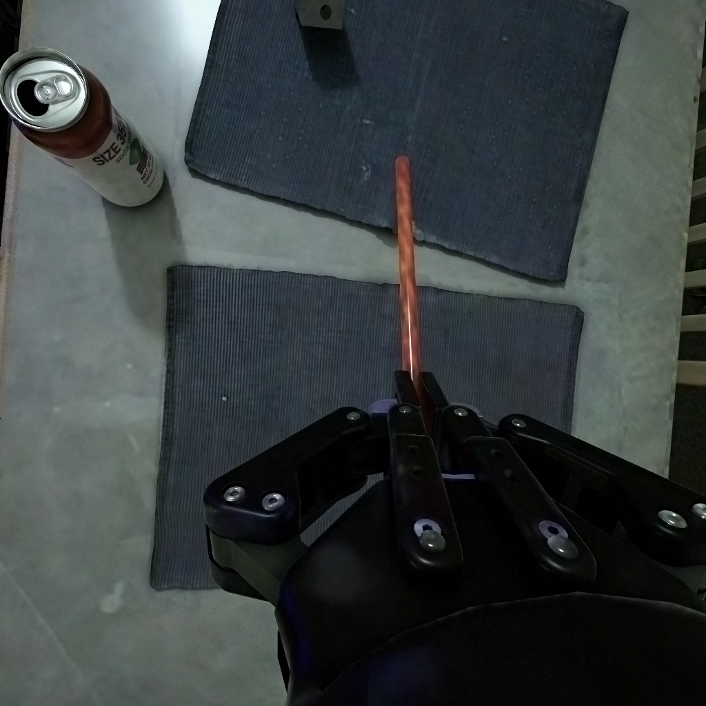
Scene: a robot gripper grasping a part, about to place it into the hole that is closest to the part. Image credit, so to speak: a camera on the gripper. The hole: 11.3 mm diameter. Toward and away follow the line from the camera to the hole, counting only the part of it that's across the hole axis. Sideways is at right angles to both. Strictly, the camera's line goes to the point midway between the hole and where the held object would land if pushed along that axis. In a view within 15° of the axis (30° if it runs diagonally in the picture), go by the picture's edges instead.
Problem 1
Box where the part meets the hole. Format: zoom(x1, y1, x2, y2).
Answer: zoom(260, 0, 500, 240)
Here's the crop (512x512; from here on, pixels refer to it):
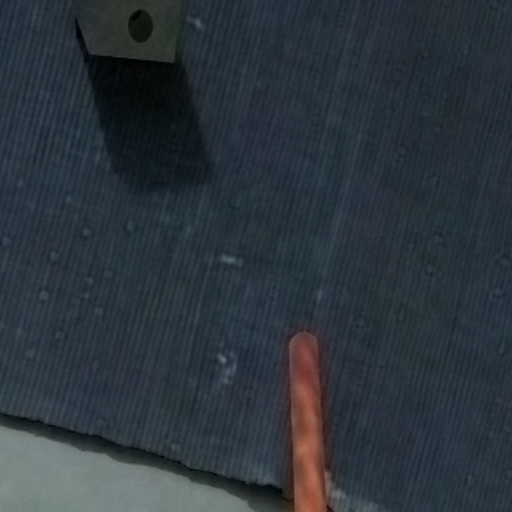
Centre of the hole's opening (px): (140, 26)
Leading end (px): (303, 344)
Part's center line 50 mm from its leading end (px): (308, 464)
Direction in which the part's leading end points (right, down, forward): [0.03, -0.91, 0.42]
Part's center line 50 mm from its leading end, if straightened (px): (354, 457)
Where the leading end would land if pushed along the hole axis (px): (153, 13)
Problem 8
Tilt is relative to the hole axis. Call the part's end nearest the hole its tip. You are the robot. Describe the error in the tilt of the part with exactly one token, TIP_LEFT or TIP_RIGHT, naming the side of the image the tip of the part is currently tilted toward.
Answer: TIP_RIGHT
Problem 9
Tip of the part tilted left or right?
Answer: Right
